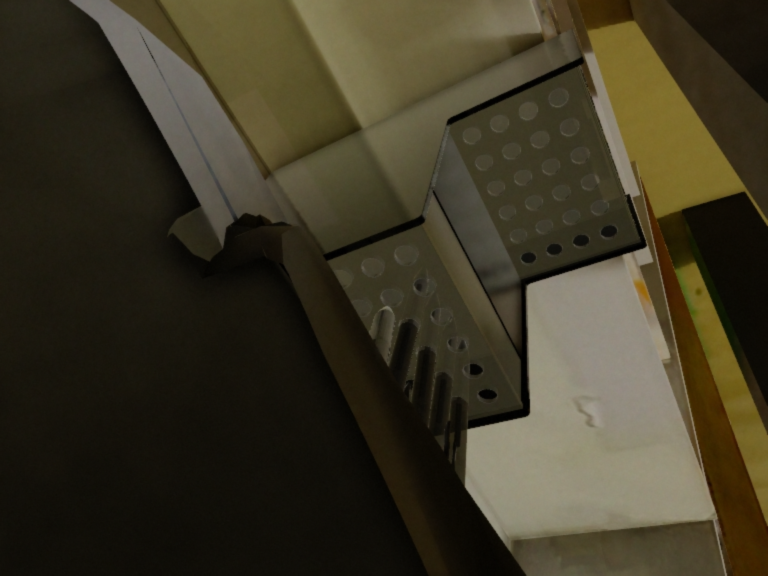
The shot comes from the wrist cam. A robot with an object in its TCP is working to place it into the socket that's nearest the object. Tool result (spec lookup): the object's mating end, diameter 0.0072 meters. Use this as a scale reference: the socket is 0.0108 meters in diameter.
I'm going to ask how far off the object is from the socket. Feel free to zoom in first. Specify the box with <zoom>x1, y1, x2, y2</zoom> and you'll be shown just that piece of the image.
<zoom>320, 270, 420, 370</zoom>
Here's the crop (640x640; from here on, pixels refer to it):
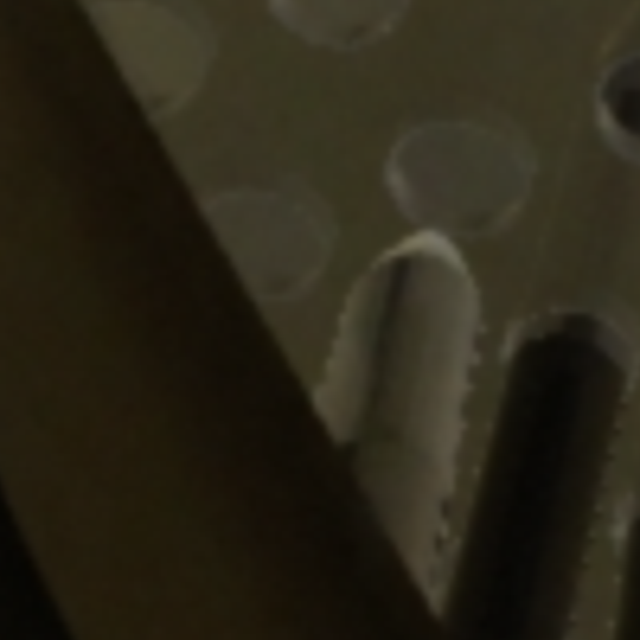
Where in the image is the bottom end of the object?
(430,251)
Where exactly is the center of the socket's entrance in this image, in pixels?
(457,180)
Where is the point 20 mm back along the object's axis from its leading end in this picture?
(410,334)
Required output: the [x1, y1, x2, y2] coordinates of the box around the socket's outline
[392, 126, 523, 233]
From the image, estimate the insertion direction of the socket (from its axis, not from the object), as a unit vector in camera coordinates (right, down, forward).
[0.20, -0.58, 0.79]
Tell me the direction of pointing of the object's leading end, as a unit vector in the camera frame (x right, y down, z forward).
[0.08, -0.28, 0.96]
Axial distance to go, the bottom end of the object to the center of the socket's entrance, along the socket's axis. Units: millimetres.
9.9 mm
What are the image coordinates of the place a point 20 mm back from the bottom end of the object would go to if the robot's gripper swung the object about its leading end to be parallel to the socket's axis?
(379,412)
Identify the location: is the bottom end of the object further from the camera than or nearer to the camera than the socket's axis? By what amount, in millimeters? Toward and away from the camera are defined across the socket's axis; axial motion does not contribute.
0.2 mm nearer
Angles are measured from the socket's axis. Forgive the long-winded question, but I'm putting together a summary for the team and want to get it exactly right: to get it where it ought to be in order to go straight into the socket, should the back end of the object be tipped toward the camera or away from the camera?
Away
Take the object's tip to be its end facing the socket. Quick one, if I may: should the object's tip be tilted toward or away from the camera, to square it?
Toward
